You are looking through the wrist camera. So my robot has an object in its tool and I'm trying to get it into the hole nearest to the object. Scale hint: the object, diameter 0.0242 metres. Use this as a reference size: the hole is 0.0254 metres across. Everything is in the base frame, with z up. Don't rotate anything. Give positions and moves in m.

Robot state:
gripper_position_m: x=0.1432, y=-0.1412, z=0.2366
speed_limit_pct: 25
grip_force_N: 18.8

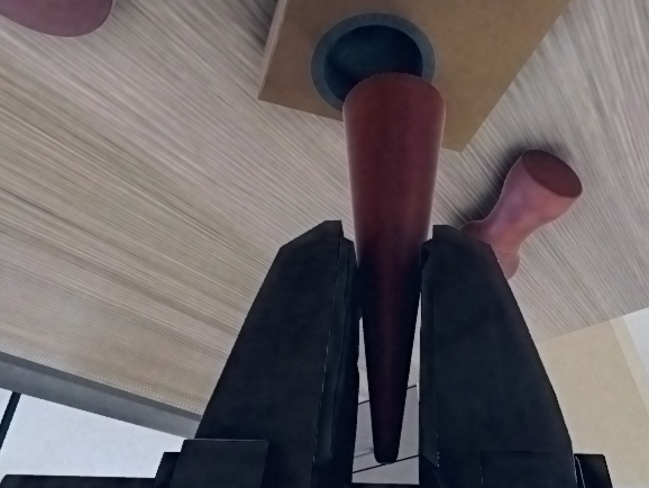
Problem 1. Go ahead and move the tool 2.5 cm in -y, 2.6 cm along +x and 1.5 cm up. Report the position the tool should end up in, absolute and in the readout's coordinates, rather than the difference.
x=0.1692, y=-0.1662, z=0.2516
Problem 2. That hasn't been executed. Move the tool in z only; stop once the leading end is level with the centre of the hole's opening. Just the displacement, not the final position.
x=0.0000, y=0.0000, z=-0.0162
